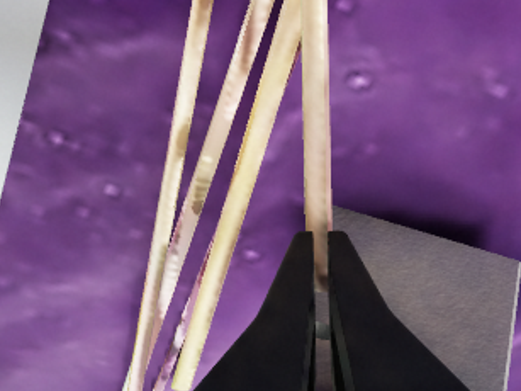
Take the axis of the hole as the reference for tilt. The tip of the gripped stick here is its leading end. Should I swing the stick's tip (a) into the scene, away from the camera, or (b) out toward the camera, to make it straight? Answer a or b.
a

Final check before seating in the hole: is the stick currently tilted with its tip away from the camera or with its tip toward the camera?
It is tilted with its tip 2° toward the camera.

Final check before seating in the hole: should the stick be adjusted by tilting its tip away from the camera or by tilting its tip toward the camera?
It should be adjusted by tilting its tip 2° away from the camera.

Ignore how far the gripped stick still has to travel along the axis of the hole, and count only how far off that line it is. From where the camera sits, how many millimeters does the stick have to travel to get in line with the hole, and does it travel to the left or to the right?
2.2 mm, to the right

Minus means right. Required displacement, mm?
-2.2 mm

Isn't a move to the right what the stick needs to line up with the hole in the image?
Yes

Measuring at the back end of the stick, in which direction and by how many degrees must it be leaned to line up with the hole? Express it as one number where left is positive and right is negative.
-11°
